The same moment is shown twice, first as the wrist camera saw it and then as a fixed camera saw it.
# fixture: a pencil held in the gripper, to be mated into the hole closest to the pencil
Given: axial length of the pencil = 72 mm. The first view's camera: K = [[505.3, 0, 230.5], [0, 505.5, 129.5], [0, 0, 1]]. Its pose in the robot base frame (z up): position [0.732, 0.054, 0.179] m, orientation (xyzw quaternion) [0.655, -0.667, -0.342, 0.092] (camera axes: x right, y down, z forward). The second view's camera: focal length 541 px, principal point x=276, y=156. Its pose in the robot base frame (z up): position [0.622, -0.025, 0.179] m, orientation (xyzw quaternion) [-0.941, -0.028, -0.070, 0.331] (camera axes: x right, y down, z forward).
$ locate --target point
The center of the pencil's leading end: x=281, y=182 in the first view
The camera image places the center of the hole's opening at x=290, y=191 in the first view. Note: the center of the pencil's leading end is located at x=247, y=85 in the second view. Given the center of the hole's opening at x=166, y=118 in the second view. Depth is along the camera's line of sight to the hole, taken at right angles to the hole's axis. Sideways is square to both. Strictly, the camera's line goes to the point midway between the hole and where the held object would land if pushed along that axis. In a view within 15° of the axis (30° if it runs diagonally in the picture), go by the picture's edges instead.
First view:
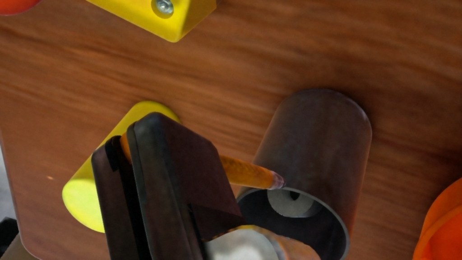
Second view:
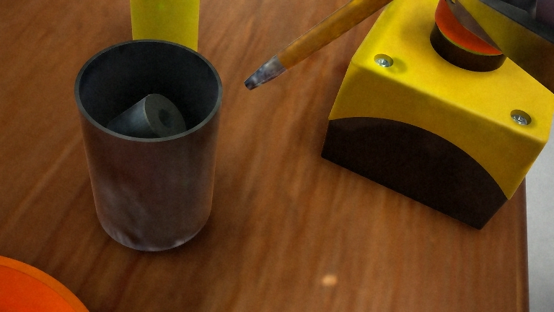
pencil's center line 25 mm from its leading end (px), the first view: x=244, y=174
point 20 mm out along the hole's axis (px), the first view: x=273, y=188
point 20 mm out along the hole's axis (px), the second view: x=212, y=88
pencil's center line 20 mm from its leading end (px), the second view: x=303, y=47
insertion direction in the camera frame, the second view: [-0.80, 0.43, 0.43]
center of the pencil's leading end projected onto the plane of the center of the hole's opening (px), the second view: x=169, y=135
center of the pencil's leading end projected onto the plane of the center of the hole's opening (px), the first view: x=307, y=188
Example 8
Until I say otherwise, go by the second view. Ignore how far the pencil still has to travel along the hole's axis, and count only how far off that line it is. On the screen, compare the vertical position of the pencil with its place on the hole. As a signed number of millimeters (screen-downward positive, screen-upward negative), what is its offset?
+4.9 mm
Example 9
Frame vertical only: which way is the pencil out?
Toward the bottom
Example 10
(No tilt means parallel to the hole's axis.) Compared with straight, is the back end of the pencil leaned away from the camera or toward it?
Away from the camera
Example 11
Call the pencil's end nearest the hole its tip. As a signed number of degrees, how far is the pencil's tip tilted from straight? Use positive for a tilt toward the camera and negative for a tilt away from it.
+5°
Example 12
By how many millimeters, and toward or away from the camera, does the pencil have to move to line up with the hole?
4.0 mm away from the camera.
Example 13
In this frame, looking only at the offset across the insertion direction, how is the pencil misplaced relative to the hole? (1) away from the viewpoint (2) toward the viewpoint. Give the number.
2
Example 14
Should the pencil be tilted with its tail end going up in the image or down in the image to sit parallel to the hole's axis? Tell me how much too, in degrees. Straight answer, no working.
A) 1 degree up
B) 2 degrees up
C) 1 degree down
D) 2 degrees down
D
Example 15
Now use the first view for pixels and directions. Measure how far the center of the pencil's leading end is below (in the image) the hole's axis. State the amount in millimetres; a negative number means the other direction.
-2.2
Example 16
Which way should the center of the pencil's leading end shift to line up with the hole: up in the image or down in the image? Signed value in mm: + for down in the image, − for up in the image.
2.2
